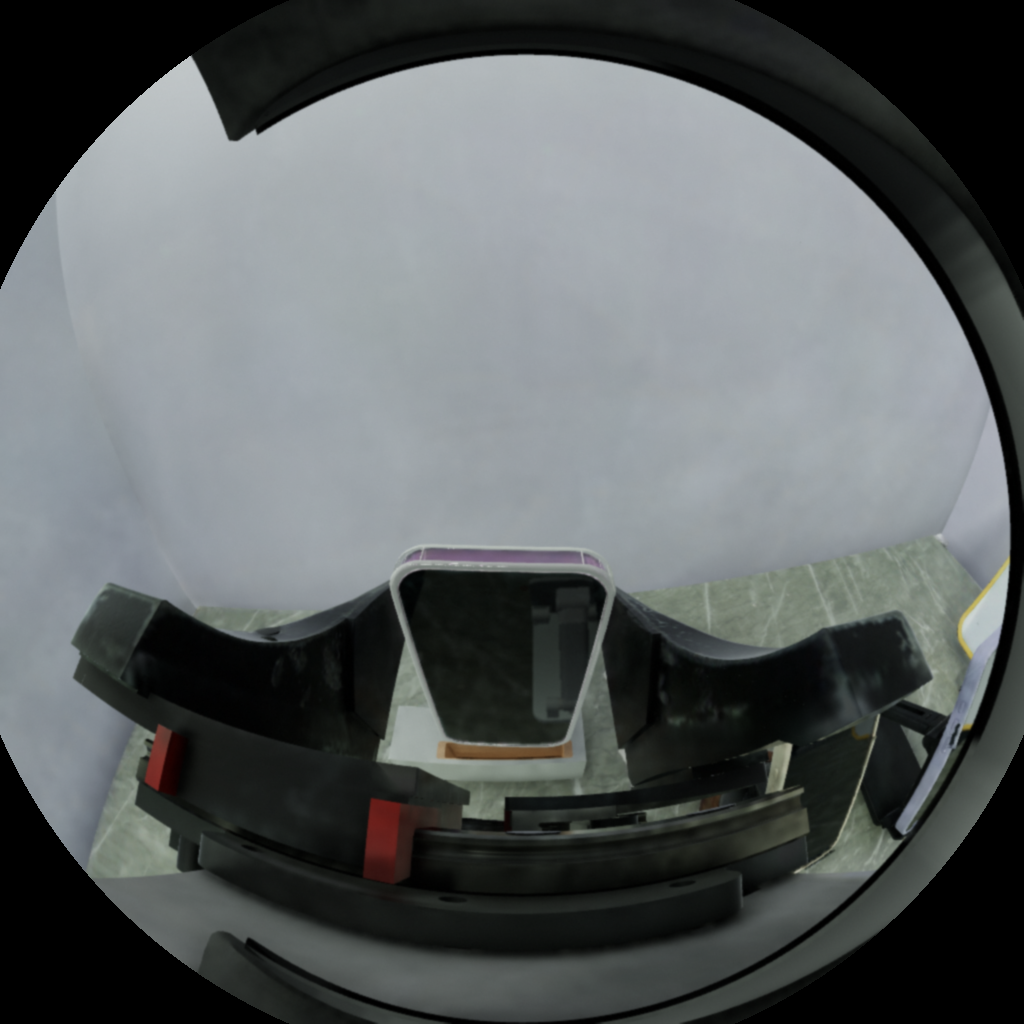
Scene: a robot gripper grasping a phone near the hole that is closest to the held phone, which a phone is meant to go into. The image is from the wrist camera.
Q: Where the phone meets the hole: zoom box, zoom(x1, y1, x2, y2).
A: zoom(310, 500, 670, 860)
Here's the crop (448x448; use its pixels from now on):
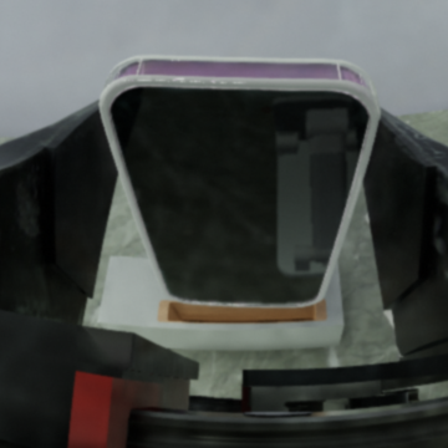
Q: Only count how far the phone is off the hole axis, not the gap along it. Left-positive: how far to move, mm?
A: 3.3 mm
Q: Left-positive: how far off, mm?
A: -3.3 mm
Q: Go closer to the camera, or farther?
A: Closer.
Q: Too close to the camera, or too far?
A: Too far.
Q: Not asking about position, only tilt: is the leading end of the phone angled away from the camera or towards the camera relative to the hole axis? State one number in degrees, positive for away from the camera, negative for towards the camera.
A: 1.5
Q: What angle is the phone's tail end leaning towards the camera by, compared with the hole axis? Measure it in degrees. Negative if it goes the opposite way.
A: 1.5
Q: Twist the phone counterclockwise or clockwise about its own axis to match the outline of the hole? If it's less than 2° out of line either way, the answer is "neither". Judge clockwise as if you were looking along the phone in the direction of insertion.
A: neither
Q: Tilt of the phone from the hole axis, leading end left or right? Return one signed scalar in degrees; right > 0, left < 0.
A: -5.0
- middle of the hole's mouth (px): (240, 312)
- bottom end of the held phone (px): (243, 298)
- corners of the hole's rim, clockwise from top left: (169, 301), (315, 299), (316, 319), (167, 320)
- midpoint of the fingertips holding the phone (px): (241, 97)
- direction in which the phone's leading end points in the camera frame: [-0.01, 0.82, 0.57]
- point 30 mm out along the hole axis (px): (234, 292)
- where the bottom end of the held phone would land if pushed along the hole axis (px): (246, 308)
